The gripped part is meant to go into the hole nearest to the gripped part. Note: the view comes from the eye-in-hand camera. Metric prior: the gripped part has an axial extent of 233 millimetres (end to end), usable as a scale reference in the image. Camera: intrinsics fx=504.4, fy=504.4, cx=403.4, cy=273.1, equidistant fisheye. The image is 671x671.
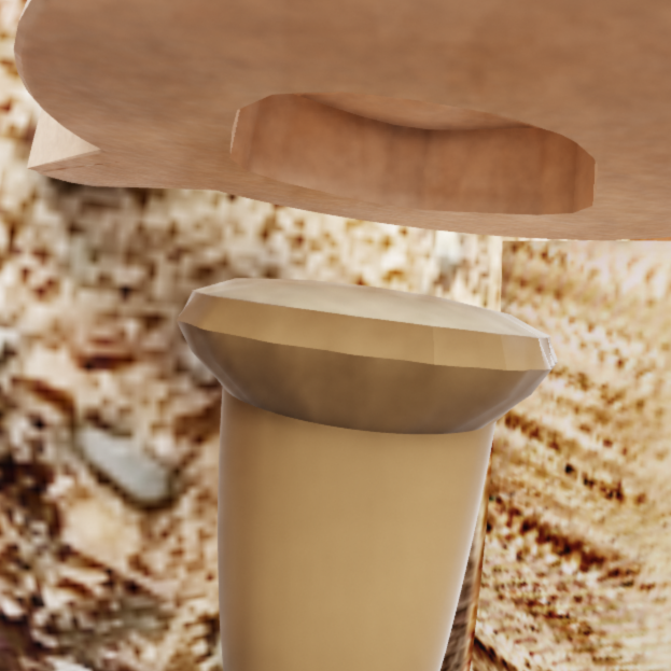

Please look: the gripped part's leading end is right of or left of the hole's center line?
left
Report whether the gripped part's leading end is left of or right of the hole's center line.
left
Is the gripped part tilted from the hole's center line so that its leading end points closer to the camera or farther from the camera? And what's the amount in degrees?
1° farther
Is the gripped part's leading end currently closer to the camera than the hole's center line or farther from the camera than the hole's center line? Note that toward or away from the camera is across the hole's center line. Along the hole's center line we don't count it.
closer
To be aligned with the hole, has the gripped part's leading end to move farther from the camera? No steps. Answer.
yes
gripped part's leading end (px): (374, 286)
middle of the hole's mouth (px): (412, 174)
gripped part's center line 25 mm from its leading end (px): (351, 470)
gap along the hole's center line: 16.7 mm
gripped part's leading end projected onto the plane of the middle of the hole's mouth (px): (391, 163)
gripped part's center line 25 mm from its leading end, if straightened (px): (351, 468)
